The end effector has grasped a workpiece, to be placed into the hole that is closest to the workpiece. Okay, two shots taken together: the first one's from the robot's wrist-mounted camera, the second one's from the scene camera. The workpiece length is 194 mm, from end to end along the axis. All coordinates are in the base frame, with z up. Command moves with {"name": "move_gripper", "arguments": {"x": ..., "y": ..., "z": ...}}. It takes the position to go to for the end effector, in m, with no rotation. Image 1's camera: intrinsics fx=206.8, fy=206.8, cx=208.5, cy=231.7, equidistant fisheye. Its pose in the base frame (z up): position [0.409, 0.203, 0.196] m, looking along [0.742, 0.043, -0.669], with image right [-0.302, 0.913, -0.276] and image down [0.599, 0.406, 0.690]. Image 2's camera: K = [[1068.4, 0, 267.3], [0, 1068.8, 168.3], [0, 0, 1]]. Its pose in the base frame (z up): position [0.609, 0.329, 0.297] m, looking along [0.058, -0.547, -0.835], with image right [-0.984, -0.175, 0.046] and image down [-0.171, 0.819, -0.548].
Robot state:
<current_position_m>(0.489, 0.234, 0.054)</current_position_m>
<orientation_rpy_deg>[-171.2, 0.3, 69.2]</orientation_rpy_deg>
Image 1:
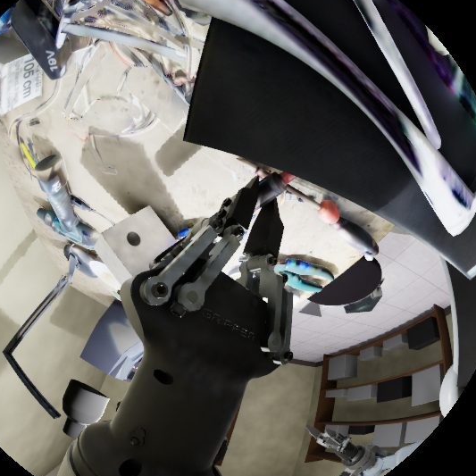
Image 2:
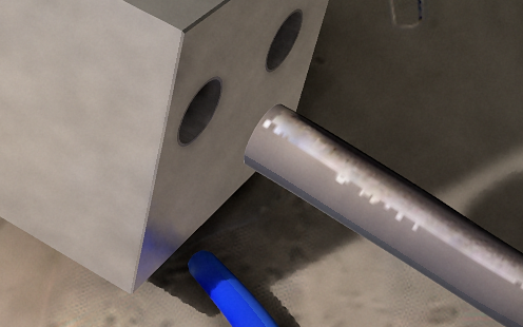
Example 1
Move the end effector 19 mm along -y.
{"name": "move_gripper", "arguments": {"x": 0.489, "y": 0.215, "z": 0.054}}
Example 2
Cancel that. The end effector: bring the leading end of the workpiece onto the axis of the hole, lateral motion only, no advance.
{"name": "move_gripper", "arguments": {"x": 0.490, "y": 0.235, "z": 0.052}}
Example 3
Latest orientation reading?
[-171.2, 0.3, 69.2]
